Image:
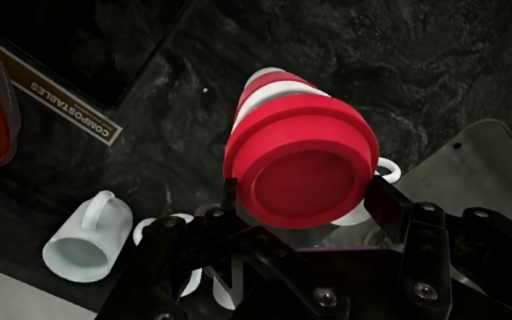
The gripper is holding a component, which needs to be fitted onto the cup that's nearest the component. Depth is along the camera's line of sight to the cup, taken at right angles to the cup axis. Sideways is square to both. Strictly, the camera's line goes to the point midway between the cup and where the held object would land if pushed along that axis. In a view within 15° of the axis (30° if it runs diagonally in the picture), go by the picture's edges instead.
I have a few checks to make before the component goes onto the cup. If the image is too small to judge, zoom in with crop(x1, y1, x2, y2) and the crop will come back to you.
crop(140, 50, 410, 320)
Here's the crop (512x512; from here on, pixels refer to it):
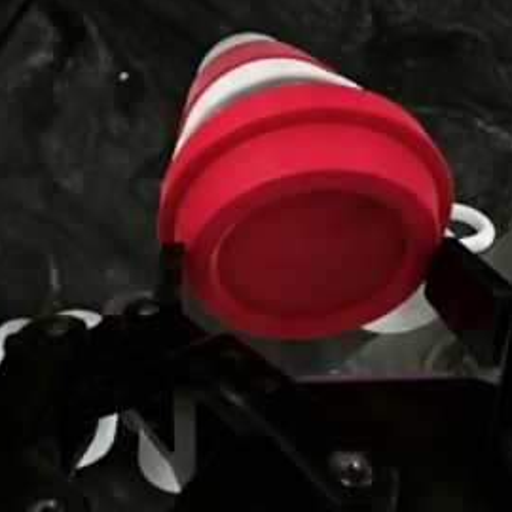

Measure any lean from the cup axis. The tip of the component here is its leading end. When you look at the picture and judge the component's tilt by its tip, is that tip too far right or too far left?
The tip is too far right.

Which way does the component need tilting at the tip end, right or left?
Left

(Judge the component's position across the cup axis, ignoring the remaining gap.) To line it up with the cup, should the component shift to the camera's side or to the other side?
the other side

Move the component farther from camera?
Yes

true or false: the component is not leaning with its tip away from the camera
true

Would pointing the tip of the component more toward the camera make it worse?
Yes
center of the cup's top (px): (288, 191)
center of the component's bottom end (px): (297, 205)
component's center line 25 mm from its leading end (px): (309, 257)
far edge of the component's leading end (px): (331, 284)
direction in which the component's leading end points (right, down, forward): [-0.04, -0.66, 0.75]
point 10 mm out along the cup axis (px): (293, 203)
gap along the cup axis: 16.1 mm
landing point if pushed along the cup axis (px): (289, 185)
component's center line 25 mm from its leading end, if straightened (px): (312, 241)
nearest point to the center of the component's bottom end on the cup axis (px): (296, 211)
